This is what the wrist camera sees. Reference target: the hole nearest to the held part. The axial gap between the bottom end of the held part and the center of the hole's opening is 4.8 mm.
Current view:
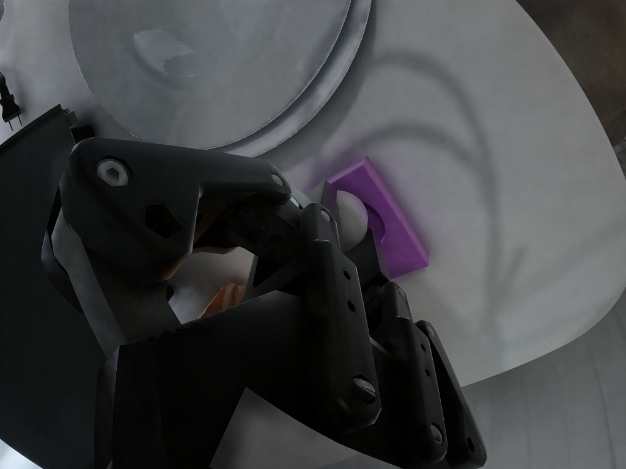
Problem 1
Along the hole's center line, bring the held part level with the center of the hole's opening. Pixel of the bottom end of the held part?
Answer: (339, 212)

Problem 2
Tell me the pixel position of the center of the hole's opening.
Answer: (350, 229)

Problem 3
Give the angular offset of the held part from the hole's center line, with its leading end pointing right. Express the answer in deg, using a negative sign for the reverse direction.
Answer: -11

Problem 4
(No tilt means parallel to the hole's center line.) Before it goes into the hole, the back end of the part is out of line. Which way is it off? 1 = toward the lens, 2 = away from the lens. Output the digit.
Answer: 1

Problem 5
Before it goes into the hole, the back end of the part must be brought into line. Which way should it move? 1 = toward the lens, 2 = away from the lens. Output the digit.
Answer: 2

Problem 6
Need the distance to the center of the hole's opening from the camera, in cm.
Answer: 14.9 cm

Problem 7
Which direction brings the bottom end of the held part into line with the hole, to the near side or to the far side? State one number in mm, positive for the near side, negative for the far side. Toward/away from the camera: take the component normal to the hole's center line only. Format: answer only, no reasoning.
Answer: -6

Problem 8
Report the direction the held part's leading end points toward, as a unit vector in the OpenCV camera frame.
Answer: [0.11, -0.56, 0.82]
